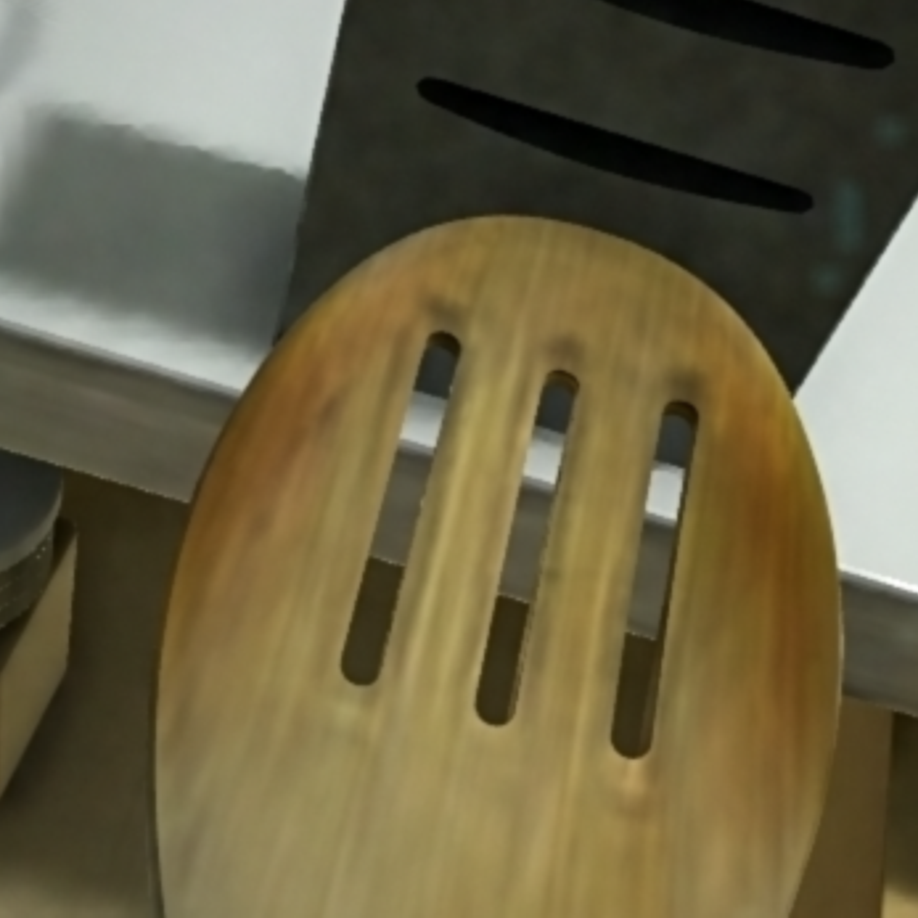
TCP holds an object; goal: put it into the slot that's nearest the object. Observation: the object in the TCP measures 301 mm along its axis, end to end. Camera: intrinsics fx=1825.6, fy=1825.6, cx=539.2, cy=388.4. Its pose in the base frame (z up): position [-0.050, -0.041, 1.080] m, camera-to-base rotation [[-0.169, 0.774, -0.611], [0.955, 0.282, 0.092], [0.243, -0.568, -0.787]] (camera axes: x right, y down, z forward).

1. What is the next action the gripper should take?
Move the object 3 mm away from the camera. Then guide it straight in.

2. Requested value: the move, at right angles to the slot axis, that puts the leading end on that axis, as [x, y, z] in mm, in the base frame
[0.0, 0.6, -3.4]

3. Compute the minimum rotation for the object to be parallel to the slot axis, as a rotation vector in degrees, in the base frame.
[0, -1, 0]

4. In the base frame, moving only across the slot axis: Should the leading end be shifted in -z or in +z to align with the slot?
-z

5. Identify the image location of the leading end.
(596,232)

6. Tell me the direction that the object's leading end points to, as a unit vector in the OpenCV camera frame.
[0.17, -0.78, 0.60]

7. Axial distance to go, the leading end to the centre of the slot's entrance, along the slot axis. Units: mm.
16 mm

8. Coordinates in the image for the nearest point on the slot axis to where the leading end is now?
(592,254)

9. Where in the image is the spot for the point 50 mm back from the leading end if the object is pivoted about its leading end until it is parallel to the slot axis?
(511,637)

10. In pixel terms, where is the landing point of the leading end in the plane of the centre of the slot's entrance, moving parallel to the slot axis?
(617,130)
